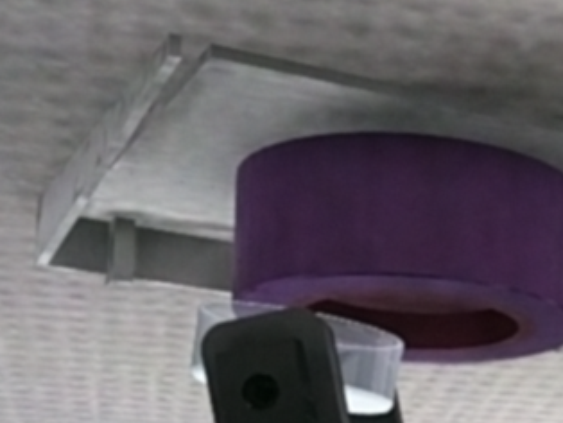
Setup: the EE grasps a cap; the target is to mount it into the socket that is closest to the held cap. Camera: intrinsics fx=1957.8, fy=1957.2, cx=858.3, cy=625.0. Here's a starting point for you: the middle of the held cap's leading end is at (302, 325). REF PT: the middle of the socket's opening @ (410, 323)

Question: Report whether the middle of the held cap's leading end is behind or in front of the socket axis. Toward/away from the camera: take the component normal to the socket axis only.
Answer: In front

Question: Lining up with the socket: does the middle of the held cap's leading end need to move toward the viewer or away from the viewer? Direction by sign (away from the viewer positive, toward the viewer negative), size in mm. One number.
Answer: 18.6

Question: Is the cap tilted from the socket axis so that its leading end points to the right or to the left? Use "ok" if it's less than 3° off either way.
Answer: Right

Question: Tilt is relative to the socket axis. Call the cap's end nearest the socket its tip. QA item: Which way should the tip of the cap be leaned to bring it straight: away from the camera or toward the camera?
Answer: The tip should be leaned 6° away from the camera.

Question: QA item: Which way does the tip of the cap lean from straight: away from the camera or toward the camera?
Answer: The tip leans 6° toward the camera.

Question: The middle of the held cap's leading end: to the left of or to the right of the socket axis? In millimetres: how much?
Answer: 20.1 mm left

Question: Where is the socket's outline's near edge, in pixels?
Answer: (413, 294)

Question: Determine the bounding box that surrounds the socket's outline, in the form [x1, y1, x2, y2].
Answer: [298, 293, 519, 349]

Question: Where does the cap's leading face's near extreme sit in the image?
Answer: (298, 310)

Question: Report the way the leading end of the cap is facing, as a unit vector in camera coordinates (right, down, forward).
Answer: [0.14, -0.99, 0.04]

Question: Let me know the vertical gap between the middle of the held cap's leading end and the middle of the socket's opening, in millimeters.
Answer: 6.6

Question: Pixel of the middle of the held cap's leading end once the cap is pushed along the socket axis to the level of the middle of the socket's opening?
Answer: (303, 291)
